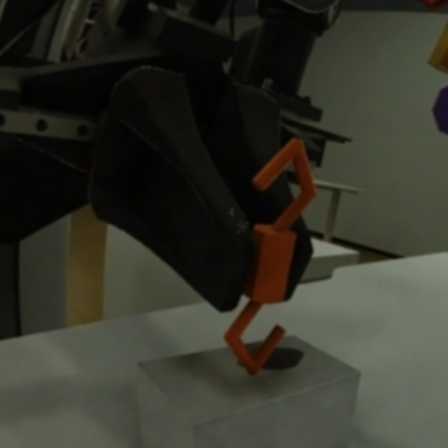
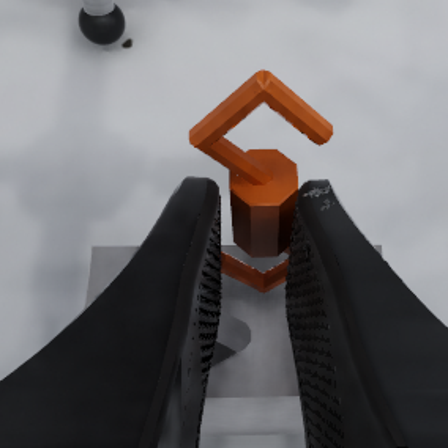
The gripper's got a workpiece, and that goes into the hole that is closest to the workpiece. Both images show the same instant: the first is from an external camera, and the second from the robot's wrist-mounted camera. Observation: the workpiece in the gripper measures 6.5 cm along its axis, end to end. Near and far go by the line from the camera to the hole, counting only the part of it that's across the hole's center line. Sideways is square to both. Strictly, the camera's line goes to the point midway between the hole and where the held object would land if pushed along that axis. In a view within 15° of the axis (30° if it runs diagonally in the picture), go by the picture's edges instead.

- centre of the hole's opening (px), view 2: [185, 336]
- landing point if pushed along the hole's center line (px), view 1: [251, 381]
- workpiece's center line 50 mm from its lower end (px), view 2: [263, 144]
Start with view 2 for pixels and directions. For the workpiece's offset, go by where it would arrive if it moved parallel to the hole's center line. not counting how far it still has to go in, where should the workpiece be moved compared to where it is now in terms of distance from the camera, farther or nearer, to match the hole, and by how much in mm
nearer, 7.3 mm
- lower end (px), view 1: [251, 373]
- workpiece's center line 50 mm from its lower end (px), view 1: [282, 197]
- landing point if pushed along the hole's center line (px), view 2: [263, 291]
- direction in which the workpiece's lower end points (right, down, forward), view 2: [-0.07, 0.50, 0.86]
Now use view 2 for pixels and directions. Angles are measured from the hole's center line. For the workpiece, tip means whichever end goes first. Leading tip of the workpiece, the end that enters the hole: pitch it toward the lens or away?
Away
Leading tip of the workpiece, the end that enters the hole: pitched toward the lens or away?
Toward the lens
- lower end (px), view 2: [263, 286]
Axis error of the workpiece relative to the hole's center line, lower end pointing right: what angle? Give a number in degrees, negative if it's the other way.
-1
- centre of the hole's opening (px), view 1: [272, 358]
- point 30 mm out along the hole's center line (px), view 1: [284, 268]
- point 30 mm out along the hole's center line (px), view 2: [168, 280]
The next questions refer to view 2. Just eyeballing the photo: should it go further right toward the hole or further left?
It should go further left.
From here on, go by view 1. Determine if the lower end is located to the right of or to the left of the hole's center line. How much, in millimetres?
left, 5.7 mm
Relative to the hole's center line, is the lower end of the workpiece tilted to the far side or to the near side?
far side
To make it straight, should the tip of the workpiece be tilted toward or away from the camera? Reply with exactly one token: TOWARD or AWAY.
TOWARD
